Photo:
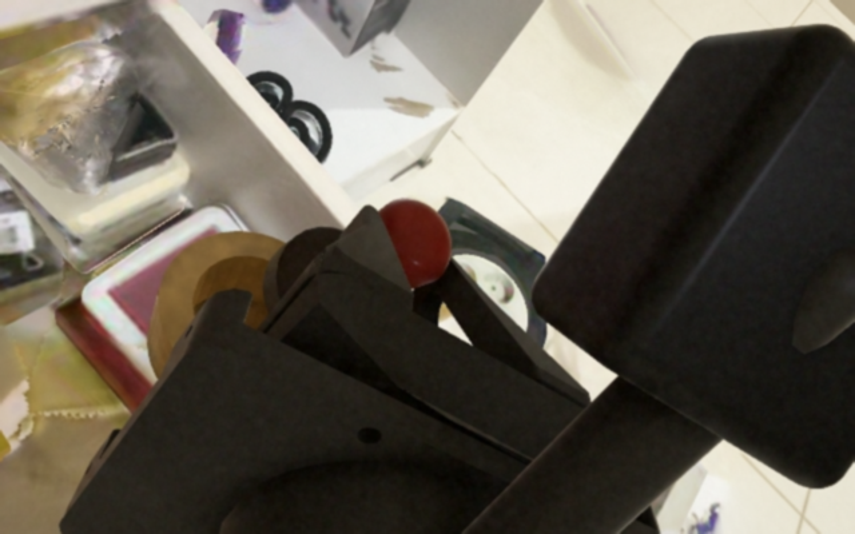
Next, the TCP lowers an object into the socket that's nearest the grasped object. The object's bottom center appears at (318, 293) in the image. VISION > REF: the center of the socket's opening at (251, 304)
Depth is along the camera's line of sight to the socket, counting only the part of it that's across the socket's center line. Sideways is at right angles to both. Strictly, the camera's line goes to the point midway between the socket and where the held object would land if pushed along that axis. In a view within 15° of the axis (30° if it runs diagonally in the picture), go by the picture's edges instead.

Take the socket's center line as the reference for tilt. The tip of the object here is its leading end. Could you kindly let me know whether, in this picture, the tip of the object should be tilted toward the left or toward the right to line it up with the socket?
The tip should be tilted toward the right.
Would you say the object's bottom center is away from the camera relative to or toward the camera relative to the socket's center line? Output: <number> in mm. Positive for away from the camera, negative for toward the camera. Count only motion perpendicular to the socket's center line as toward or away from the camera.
-4.4
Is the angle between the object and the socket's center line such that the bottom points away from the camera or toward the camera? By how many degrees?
Away, 6.2 degrees
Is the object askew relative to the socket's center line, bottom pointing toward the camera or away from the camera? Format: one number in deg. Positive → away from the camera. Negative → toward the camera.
6.2
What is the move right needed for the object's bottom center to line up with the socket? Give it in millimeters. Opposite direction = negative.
-19.9
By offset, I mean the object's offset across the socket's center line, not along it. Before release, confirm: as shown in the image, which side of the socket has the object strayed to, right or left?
Right
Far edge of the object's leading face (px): (344, 250)
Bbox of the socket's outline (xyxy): [192, 255, 306, 357]
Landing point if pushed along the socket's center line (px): (288, 336)
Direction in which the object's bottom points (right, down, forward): [-0.58, 0.28, 0.77]
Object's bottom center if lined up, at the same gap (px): (276, 258)
